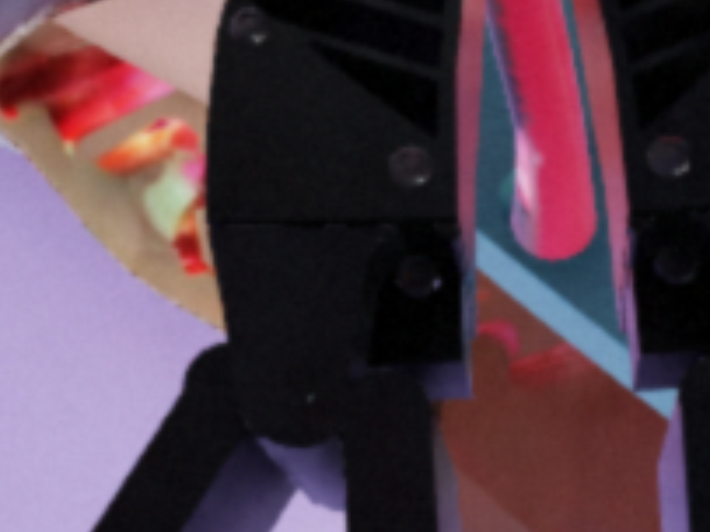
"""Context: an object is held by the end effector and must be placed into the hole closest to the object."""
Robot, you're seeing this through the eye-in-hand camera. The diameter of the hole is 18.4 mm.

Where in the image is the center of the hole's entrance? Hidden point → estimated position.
(543, 198)
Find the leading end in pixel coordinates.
(554, 221)
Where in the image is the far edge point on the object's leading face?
(548, 183)
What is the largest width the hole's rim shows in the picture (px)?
89 px
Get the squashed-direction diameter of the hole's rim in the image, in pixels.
80 px
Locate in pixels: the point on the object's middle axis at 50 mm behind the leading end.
(541, 113)
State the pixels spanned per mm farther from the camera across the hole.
4.4
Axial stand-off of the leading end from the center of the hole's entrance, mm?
11 mm
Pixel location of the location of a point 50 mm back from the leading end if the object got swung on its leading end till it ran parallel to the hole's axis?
(538, 111)
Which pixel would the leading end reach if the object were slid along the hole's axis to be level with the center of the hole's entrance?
(556, 239)
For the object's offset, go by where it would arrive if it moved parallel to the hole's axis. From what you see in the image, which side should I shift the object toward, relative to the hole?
The left
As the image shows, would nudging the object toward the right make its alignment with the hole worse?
Yes
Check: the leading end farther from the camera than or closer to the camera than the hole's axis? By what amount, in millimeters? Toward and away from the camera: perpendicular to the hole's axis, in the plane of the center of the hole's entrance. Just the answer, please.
closer, 9 mm
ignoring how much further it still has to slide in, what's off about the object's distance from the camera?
it's too close
